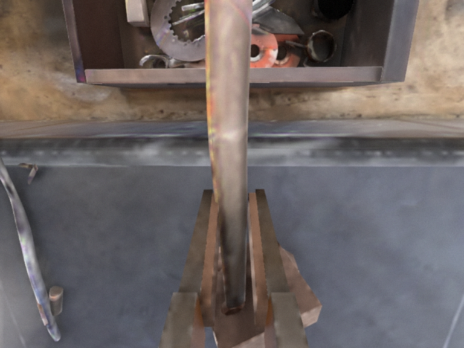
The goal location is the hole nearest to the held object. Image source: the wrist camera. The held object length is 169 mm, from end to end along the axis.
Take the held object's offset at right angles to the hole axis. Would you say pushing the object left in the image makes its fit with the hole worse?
No
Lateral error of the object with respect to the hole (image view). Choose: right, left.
Right
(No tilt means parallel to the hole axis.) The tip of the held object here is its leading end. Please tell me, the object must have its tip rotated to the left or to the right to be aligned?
To the right.
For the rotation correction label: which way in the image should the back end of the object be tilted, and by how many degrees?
Left, 3°
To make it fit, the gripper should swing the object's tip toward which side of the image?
Right
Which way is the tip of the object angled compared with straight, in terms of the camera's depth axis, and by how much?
Toward the camera, 11°
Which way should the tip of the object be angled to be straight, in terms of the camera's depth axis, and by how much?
Away from the camera, 11°
